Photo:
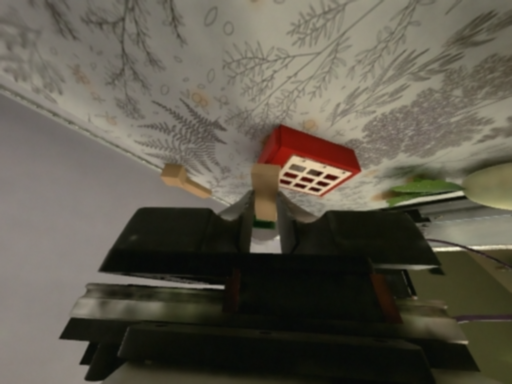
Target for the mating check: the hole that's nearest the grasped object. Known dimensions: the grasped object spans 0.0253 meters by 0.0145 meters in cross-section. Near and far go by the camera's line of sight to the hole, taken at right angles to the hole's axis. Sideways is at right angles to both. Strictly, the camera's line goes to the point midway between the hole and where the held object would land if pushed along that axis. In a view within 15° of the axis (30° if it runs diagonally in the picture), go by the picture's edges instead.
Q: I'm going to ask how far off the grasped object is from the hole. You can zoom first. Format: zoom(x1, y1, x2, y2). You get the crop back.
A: zoom(210, 160, 310, 260)
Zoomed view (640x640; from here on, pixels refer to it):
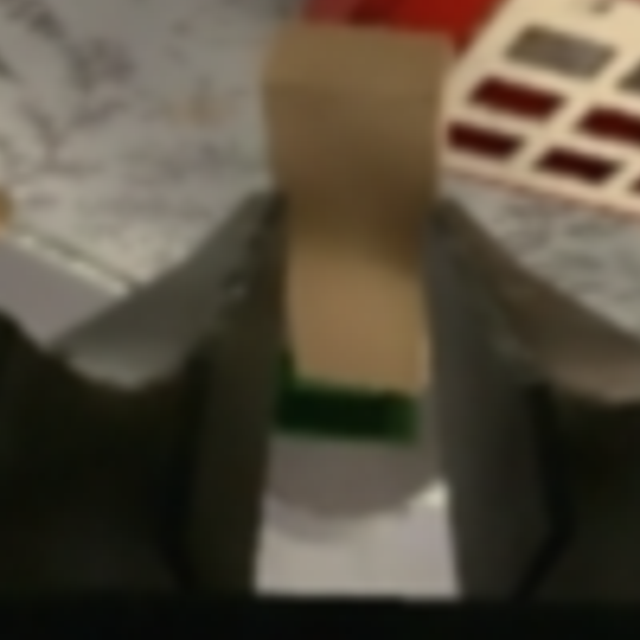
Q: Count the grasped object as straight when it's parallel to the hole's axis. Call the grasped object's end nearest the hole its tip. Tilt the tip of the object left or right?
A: Left
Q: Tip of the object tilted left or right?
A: Right
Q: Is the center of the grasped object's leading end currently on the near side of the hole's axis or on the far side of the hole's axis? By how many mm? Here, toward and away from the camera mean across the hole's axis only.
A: 5 mm to the near side
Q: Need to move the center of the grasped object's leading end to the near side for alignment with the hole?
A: No
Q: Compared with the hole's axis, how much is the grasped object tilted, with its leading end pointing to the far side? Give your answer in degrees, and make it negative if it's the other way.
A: -8.6
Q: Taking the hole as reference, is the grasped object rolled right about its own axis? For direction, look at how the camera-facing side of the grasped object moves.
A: No
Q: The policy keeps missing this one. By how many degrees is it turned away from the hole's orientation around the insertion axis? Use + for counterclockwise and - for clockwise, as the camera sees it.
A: -10.2°
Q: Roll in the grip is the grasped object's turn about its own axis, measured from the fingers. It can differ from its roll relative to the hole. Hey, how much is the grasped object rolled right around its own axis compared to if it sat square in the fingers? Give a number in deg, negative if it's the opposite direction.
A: -10.2
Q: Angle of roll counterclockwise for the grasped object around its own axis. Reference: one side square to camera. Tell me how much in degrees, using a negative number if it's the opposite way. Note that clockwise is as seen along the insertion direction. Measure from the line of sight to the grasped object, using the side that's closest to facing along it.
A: -11.0
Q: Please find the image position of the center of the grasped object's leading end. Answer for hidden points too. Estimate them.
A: [364, 355]
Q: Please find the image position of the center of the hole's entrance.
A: [343, 393]
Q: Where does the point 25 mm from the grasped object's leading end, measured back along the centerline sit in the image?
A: [362, 277]
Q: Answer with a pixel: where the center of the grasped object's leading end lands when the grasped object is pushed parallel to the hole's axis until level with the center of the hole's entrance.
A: [341, 412]
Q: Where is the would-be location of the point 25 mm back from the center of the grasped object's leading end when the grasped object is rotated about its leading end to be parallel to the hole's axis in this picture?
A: [385, 304]
